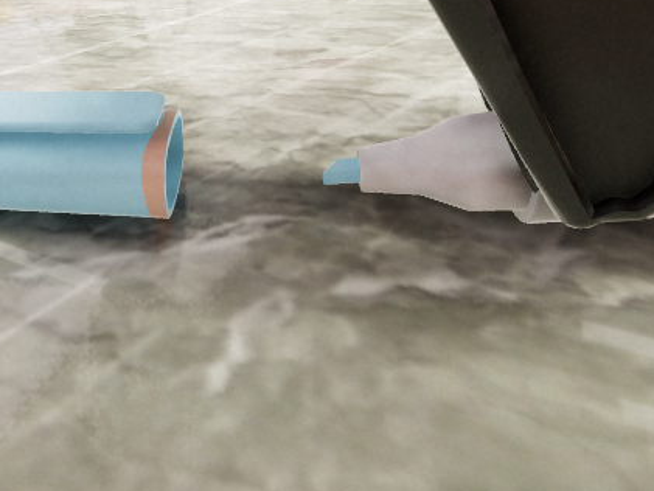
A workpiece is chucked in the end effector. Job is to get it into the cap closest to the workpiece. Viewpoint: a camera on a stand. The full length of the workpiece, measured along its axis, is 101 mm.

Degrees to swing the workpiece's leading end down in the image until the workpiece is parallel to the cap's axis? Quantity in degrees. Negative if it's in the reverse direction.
-7
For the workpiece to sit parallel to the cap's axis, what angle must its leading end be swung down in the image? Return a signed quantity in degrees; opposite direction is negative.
-7
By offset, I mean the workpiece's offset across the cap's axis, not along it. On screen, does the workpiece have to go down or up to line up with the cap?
Up
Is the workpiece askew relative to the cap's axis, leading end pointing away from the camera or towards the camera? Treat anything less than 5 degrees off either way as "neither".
Away
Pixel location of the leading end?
[322, 175]
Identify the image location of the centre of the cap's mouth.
[175, 161]
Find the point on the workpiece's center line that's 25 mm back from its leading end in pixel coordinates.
[489, 162]
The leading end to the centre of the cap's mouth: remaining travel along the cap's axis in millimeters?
26 mm
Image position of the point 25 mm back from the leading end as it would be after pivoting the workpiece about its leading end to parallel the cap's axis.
[481, 179]
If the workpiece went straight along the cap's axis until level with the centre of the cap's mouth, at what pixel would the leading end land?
[176, 170]
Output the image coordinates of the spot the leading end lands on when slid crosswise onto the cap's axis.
[324, 165]
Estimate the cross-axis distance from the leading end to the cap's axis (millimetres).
2 mm
